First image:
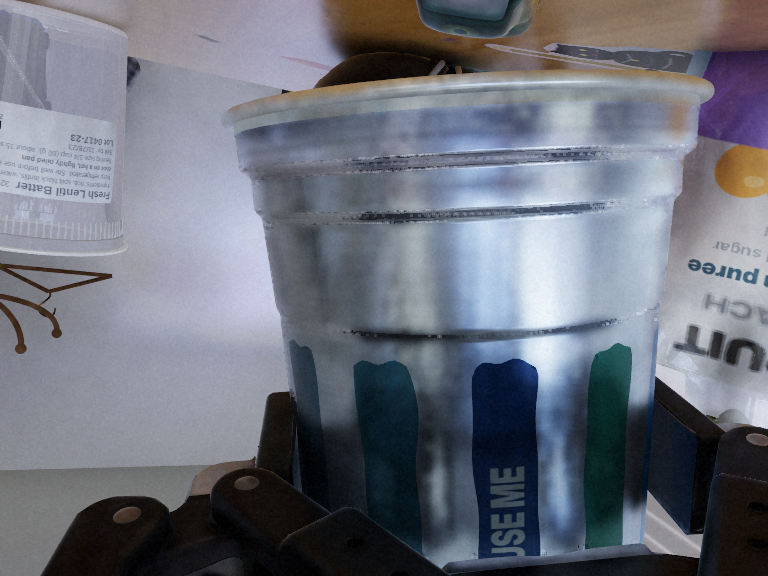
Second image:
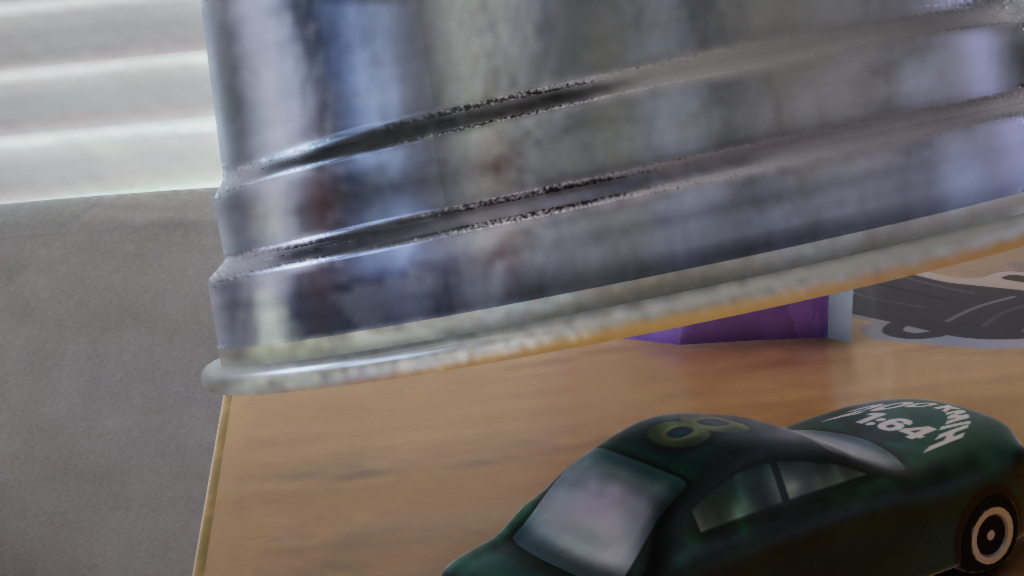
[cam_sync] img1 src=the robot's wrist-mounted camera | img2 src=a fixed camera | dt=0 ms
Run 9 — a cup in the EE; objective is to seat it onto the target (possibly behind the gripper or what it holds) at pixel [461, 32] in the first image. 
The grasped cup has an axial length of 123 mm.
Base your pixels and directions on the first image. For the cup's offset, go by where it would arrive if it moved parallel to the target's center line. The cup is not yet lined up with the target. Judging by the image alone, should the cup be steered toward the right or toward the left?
Toward the left

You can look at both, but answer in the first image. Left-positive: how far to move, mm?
2.2 mm

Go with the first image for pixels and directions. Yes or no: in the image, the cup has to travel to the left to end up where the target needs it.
Yes

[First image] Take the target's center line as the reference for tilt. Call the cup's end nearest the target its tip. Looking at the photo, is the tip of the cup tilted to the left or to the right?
To the left.

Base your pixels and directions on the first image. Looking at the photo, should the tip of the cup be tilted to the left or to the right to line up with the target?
To the right.

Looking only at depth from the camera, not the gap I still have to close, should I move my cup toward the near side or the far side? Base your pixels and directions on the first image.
Toward the far side.

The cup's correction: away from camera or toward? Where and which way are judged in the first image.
Away from the camera.
